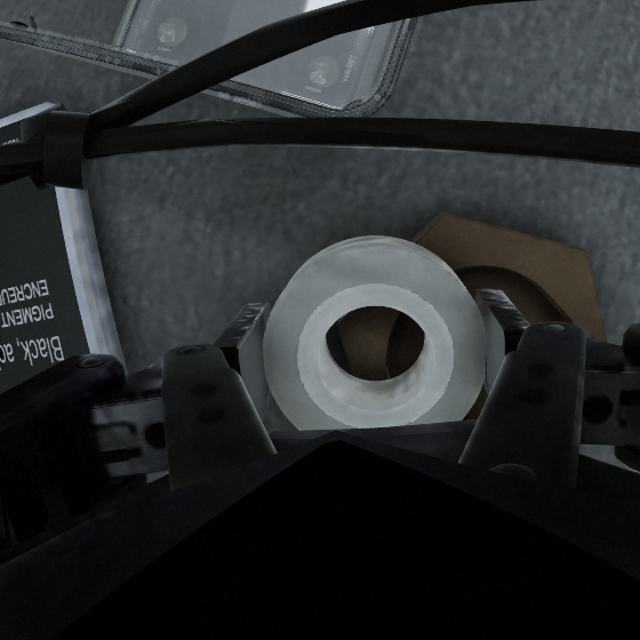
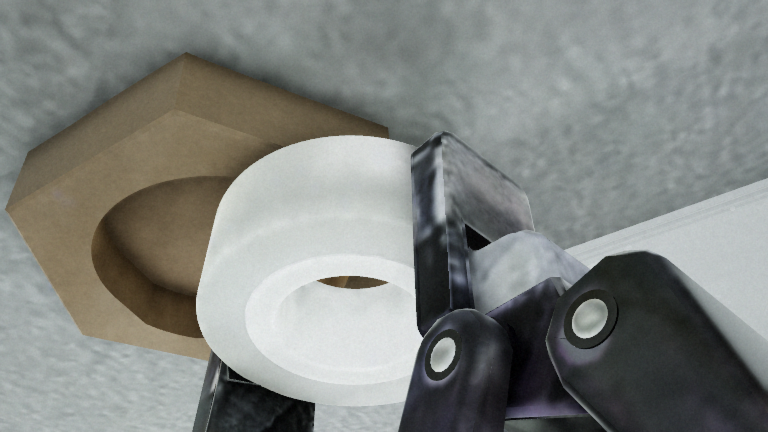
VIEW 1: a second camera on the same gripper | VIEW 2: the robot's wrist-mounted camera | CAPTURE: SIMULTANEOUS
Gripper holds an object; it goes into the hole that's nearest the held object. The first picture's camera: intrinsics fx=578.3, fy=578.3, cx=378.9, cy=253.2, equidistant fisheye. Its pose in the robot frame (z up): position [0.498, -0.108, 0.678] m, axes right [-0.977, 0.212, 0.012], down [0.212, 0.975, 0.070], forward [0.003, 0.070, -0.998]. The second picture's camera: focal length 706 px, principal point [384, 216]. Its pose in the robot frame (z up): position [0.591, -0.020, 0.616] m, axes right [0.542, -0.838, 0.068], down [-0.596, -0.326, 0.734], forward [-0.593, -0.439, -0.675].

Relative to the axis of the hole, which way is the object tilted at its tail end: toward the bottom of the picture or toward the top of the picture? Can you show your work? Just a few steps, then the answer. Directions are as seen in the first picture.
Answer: Leading end at [379, 334]
10 mm back along its center line: [379, 346]
If it were straight, that would be at [379, 342]
The difference has a component of 3.6 px toward the bottom of the picture
At about 3.91 px/mm, that's 3.6 / 3.91 = 0.9 mm
Its tail end leans asin(0.9 / 10) = 5° that way, so its leading end points toward the top of the picture
So: Down
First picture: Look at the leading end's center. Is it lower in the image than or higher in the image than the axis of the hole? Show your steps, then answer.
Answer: Leading end at [379, 334], hole at [484, 359]
Gap along the axis ≈ 8.2 mm
Pushed straight in, it lands at [378, 328]
Its miss has a component of 32.1 px toward the top of the picture
Scale that way ≈ 3.45 px/mm
Offset = 32.1 / 3.45 = 9.3 mm
So: Higher
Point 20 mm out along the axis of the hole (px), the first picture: [499, 378]
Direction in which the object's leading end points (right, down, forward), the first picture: [-0.01, -0.16, 0.99]
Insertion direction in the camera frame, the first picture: [-0.01, -0.07, 1.00]
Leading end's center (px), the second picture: [351, 247]
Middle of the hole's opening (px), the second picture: [222, 268]
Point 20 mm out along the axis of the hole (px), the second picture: [213, 348]
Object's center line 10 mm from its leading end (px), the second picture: [349, 286]
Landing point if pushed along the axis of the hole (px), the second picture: [349, 216]
